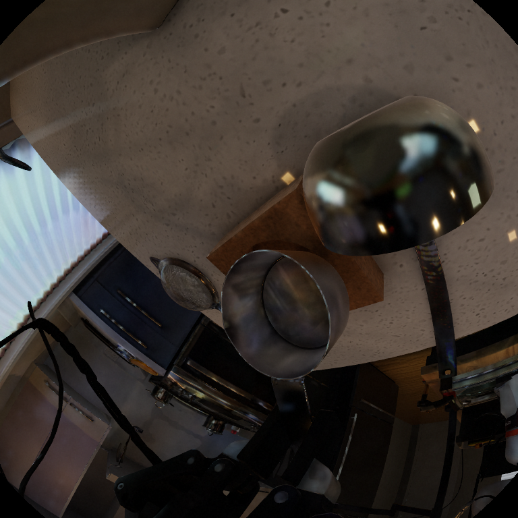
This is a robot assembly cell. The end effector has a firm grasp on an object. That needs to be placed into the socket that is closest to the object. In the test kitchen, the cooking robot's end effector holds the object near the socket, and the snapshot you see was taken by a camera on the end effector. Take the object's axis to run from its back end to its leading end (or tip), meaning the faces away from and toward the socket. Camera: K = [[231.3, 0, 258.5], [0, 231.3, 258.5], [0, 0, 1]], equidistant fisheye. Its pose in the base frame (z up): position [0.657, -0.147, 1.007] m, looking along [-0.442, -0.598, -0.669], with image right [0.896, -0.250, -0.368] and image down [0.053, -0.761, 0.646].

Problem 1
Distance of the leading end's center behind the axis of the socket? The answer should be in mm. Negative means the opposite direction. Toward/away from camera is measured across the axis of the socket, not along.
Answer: -12.2
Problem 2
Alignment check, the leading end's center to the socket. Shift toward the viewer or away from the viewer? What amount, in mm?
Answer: 12.2 mm away
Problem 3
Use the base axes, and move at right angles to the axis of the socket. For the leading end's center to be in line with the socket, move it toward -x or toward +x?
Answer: -x
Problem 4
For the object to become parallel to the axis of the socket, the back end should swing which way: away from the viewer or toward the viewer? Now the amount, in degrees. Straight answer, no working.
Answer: 27 degrees away
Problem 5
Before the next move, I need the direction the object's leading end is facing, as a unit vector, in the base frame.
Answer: [0.25, -0.54, -0.80]
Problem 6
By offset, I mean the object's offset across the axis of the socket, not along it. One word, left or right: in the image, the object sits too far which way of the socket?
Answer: right
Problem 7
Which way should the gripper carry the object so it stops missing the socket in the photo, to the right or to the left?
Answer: It should carry it to the left.
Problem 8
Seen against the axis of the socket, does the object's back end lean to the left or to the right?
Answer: left
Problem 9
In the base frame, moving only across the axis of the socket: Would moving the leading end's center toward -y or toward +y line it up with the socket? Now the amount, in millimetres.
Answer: 6.8 mm -y
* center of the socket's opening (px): [286, 279]
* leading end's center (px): [301, 302]
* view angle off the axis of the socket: 50 degrees
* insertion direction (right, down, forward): [0.37, -0.65, 0.67]
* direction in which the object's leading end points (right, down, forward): [0.65, -0.09, 0.75]
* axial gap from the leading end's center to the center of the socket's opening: 21.5 mm
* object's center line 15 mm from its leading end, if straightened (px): [292, 327]
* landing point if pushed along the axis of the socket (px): [310, 272]
